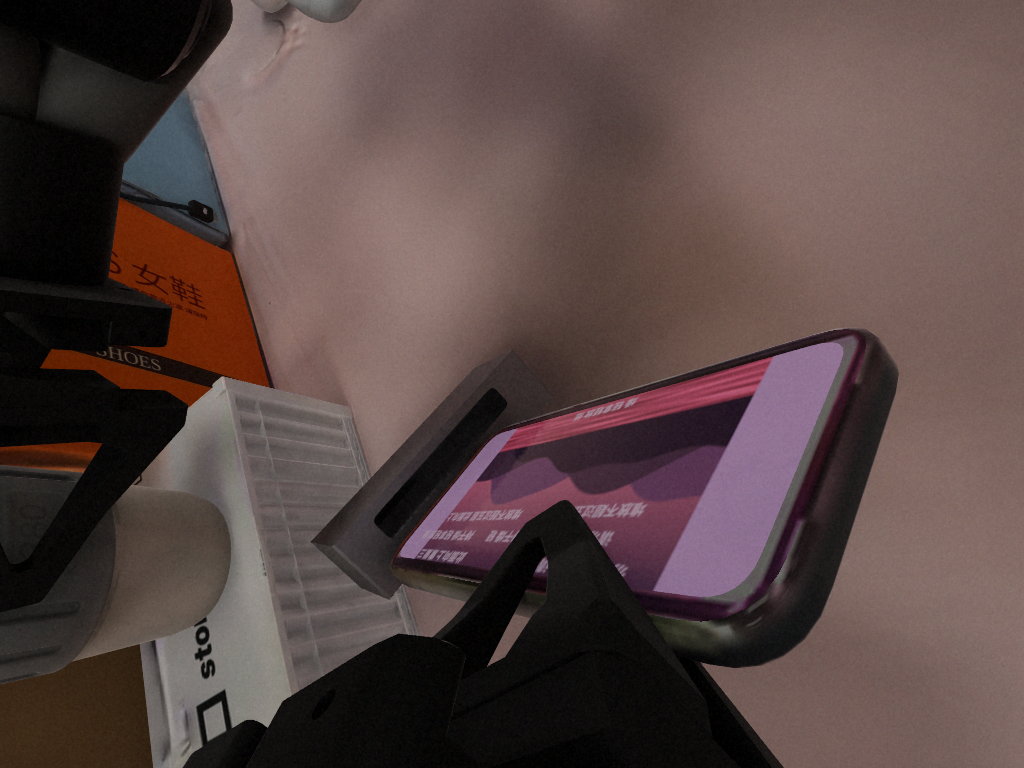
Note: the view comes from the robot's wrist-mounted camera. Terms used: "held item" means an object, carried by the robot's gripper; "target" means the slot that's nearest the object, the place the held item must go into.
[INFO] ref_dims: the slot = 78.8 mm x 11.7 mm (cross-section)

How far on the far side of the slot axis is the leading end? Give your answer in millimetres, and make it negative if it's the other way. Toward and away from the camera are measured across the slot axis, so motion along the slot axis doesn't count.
-0.6
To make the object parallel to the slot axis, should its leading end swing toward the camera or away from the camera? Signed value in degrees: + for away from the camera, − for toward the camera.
1.1
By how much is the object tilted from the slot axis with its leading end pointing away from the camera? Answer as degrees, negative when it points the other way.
-1.1
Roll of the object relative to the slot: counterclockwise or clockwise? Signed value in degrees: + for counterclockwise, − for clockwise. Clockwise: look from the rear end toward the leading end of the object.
0.3
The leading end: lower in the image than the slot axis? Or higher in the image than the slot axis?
lower
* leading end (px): [450, 500]
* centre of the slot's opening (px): [446, 457]
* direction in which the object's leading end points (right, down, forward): [-0.51, 0.21, 0.84]
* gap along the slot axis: 0.6 mm
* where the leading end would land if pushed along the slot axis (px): [449, 500]
